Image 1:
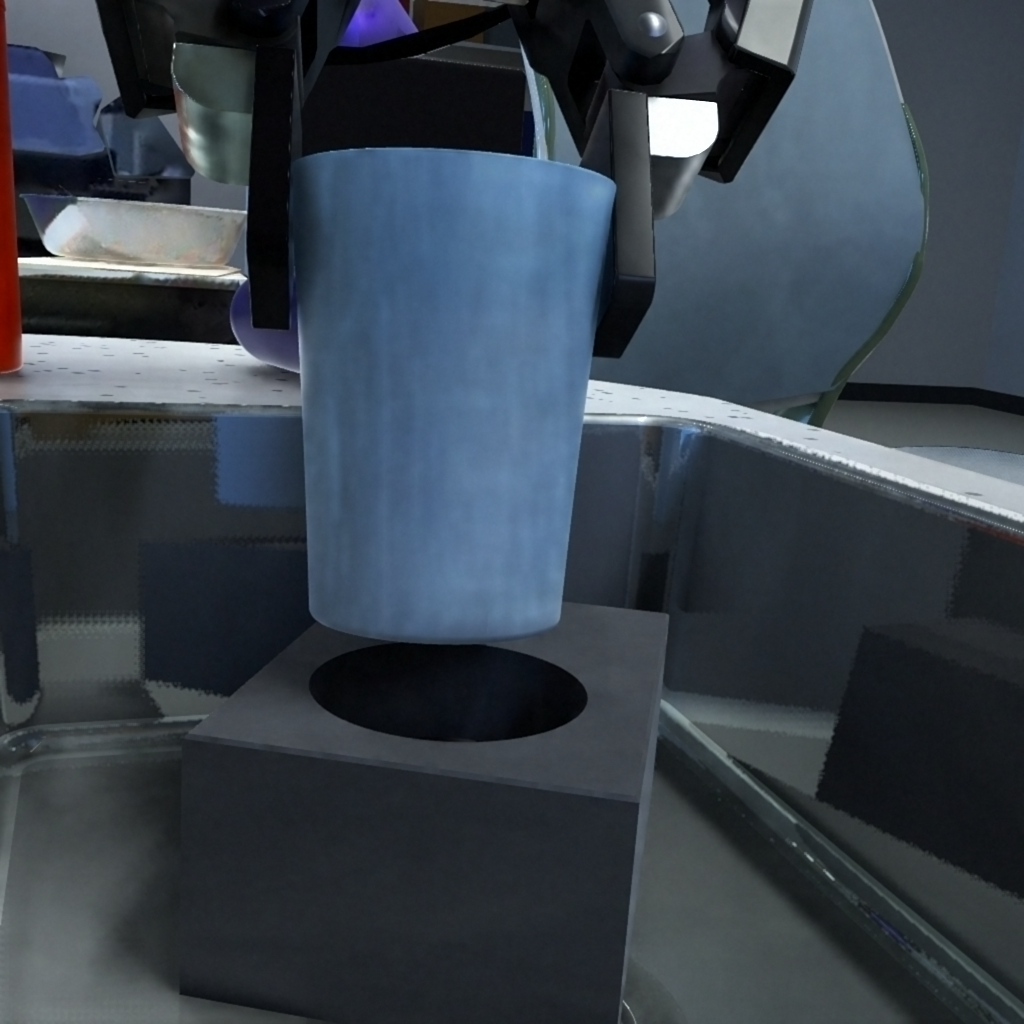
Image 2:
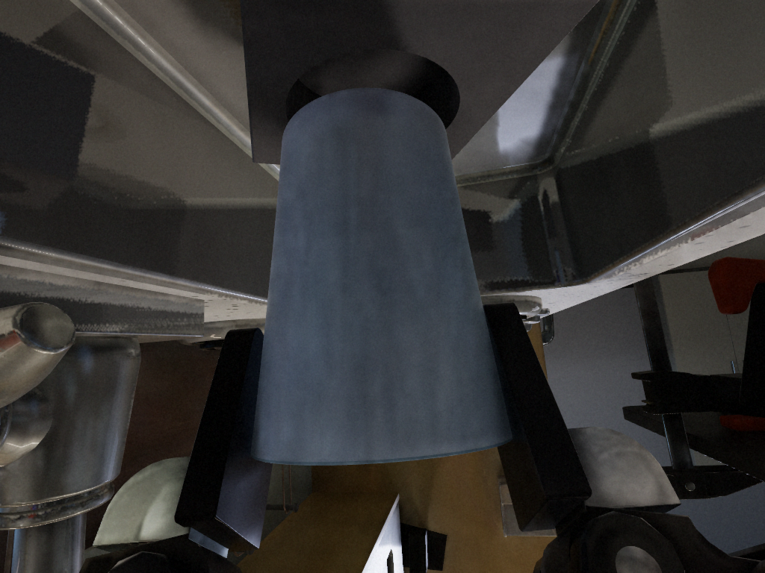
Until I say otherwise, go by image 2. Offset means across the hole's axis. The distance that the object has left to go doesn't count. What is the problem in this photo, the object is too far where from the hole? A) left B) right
A
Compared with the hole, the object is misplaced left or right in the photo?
Left
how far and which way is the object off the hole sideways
3 mm left
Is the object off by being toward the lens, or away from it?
Toward the lens, 3 mm.
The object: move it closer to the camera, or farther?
Farther
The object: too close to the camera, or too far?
Too close
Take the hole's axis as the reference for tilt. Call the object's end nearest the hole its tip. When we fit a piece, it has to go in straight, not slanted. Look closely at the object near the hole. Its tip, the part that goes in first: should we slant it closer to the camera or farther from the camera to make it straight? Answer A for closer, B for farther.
A
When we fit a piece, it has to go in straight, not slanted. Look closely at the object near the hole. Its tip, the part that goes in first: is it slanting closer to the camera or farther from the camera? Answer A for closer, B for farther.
B
